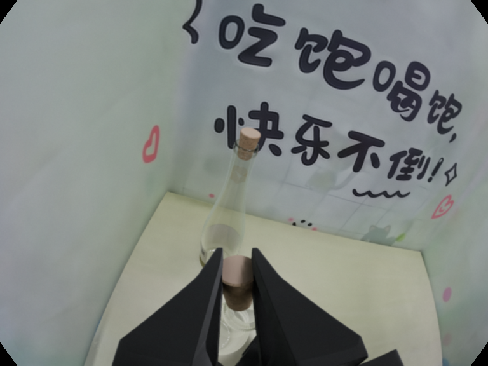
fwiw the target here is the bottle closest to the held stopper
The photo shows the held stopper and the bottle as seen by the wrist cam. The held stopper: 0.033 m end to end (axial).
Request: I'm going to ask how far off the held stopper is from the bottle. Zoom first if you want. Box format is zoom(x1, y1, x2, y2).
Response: zoom(180, 240, 280, 340)
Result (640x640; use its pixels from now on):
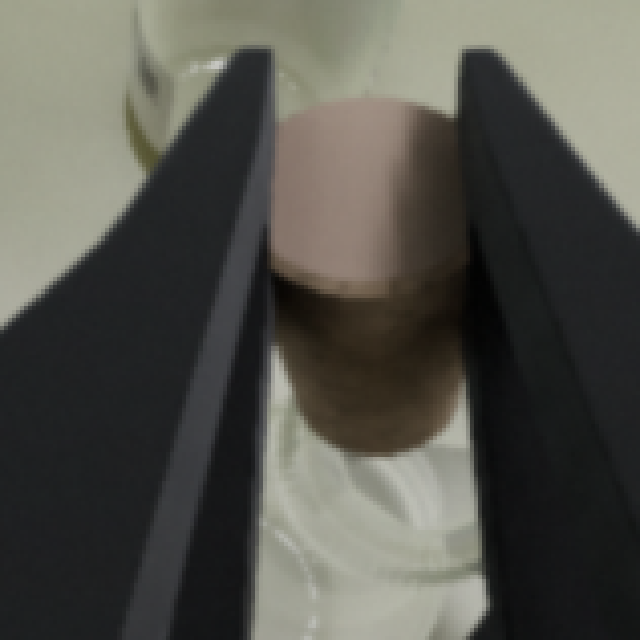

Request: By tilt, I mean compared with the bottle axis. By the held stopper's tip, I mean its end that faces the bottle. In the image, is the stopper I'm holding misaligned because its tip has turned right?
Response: Yes

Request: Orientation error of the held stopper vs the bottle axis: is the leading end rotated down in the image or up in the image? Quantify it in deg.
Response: Down, 18.5°

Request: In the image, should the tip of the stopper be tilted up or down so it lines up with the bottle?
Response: up

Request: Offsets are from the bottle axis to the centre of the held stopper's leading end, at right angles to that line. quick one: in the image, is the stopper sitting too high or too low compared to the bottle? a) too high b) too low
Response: a

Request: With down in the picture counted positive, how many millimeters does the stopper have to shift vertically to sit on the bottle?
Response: 3 mm
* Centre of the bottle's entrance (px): x=438, y=437
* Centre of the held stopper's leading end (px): x=378, y=392
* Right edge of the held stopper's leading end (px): x=461, y=386
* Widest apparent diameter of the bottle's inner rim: 204 px
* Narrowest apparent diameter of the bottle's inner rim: 190 px
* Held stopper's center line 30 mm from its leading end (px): x=368, y=209
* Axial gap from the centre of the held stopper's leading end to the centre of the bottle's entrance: 6 mm
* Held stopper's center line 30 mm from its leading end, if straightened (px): x=451, y=310
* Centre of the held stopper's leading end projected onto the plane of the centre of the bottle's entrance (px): x=366, y=405
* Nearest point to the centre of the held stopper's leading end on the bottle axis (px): x=453, y=425
